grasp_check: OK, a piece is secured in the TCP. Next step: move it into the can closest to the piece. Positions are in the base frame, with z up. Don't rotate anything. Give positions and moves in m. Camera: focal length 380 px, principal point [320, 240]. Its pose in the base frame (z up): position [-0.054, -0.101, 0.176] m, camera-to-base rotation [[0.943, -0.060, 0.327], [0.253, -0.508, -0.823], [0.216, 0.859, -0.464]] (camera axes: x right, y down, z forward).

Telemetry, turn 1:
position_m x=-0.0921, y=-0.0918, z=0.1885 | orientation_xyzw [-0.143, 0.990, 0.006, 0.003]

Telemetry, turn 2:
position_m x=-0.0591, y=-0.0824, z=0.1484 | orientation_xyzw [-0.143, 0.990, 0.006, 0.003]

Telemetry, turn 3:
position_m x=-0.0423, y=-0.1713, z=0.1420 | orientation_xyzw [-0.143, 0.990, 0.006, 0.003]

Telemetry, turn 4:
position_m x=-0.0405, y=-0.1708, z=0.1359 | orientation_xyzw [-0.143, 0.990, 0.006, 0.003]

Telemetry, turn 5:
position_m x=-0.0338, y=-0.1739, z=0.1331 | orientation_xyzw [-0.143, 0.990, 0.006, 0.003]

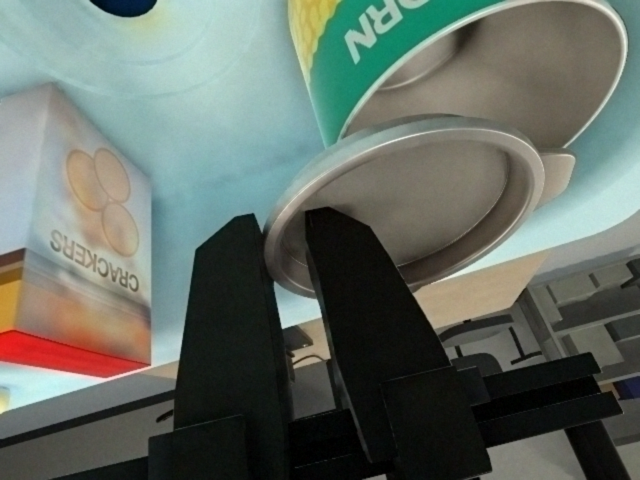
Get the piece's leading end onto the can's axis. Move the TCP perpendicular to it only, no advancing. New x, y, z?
x=-0.0212, y=-0.1560, z=0.1331

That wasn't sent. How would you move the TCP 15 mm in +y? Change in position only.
x=0.0000, y=0.0150, z=0.0000
